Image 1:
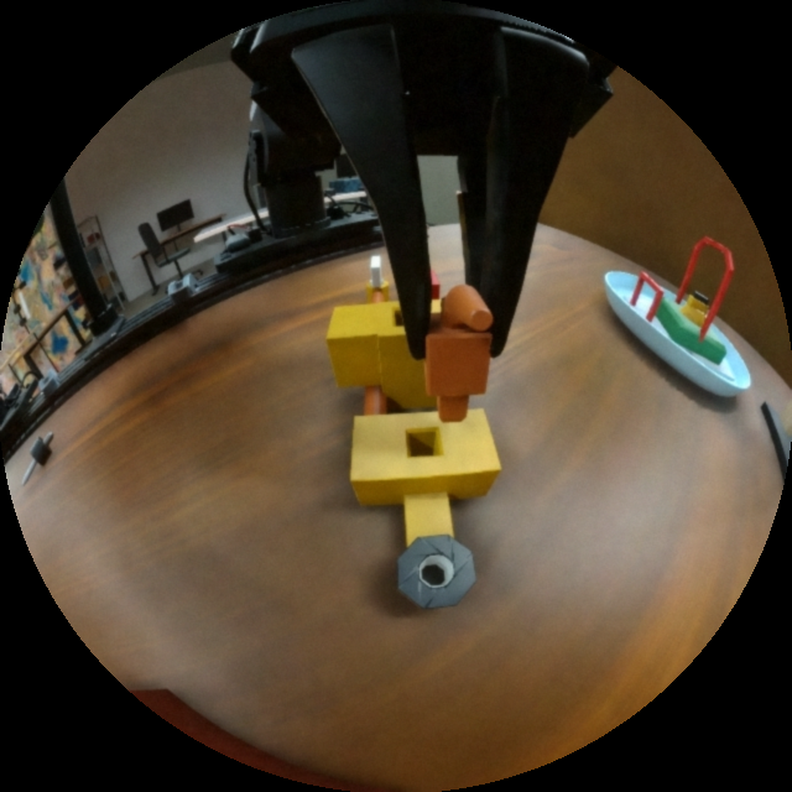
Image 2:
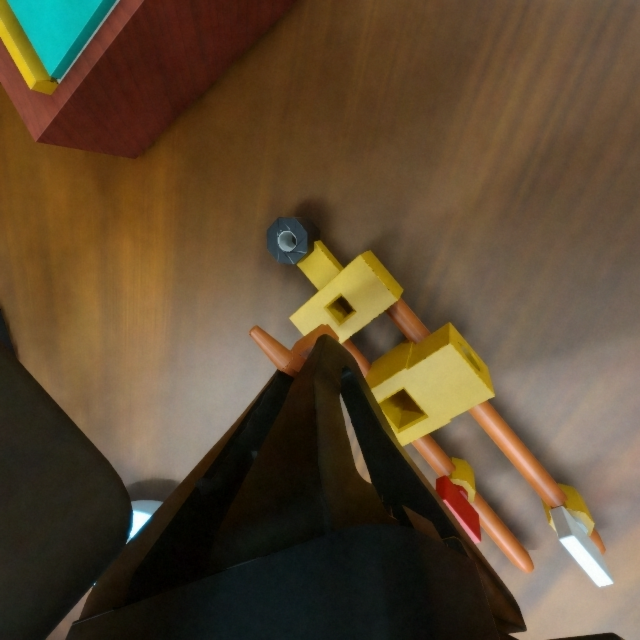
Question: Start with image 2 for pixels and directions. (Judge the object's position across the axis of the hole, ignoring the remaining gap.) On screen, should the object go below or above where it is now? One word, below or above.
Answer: above

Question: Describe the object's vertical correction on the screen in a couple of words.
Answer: Move it up

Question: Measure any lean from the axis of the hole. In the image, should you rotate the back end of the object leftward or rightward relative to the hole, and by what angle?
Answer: Leftward, 7.6°

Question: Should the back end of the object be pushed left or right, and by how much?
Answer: Left, 7.6°

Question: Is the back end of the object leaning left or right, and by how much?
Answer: Right, 7.6°

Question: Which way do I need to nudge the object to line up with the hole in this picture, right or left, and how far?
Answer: Right, 3.2 mm

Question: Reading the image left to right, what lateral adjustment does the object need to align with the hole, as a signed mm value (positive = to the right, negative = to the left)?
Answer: +3.2 mm
